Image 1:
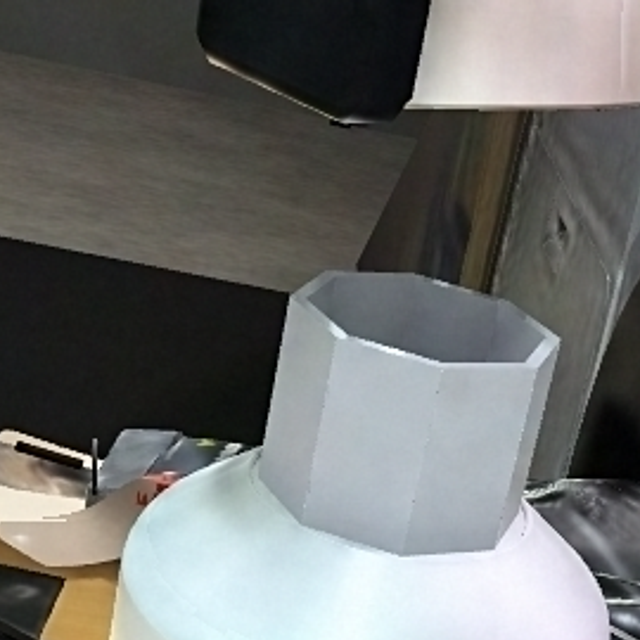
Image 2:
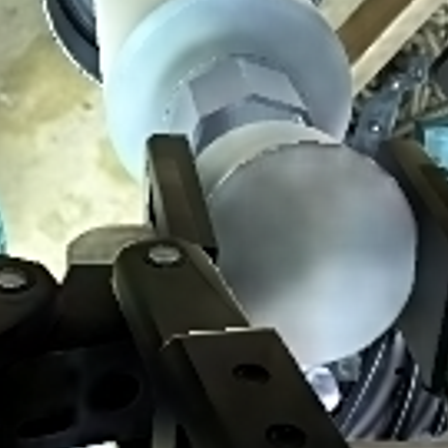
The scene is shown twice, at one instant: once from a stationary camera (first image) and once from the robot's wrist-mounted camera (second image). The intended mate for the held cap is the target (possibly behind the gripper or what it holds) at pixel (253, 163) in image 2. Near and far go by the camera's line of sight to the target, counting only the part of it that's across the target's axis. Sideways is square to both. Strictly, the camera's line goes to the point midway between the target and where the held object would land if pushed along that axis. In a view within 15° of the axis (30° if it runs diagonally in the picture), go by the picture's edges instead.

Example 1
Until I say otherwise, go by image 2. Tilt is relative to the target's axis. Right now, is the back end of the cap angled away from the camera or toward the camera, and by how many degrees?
Toward the camera, 14 degrees

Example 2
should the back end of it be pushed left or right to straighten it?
left

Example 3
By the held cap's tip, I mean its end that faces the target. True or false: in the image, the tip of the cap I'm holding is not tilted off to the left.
False

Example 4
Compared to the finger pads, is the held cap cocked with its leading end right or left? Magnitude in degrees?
0 deg

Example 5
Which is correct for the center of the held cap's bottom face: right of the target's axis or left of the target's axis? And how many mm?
left, 1 mm
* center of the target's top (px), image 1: [427, 317]
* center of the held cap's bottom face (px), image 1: [470, 102]
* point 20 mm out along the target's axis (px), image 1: [469, 117]
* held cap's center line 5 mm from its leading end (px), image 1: [471, 47]
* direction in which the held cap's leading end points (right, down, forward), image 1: [-0.01, 0.97, 0.25]
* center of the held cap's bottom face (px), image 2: [271, 218]
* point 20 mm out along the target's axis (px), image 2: [273, 213]
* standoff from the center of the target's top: 21 mm
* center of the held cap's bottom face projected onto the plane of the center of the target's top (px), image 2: [250, 164]
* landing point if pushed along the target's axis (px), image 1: [425, 318]
